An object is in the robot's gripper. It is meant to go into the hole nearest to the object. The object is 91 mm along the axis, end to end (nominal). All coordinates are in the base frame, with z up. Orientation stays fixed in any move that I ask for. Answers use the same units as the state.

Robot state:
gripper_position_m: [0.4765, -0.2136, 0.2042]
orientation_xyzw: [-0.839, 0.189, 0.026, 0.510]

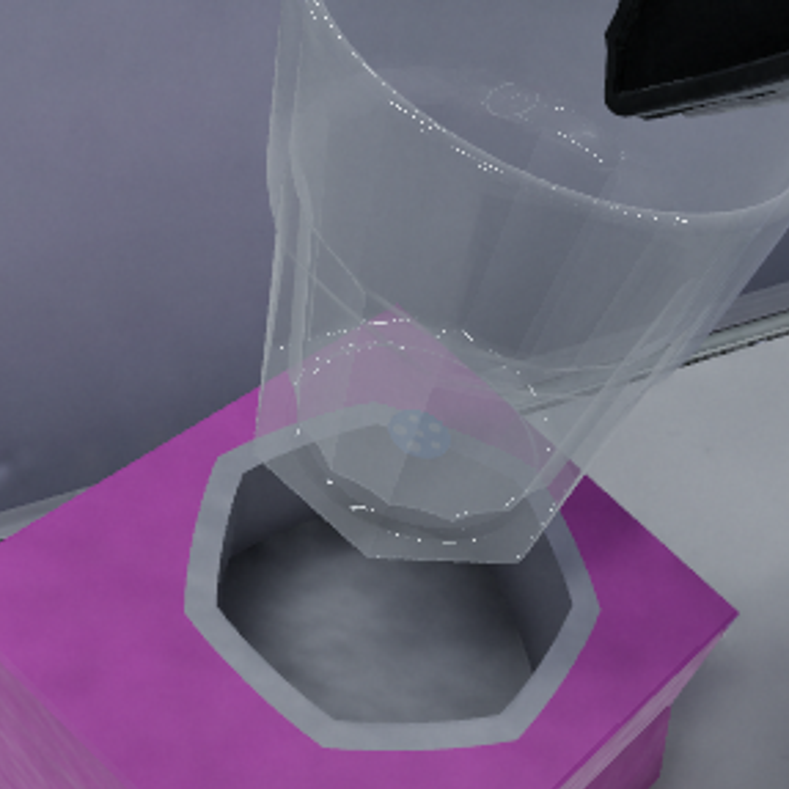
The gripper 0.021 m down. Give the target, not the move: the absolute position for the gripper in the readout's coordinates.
[0.4765, -0.2136, 0.1832]
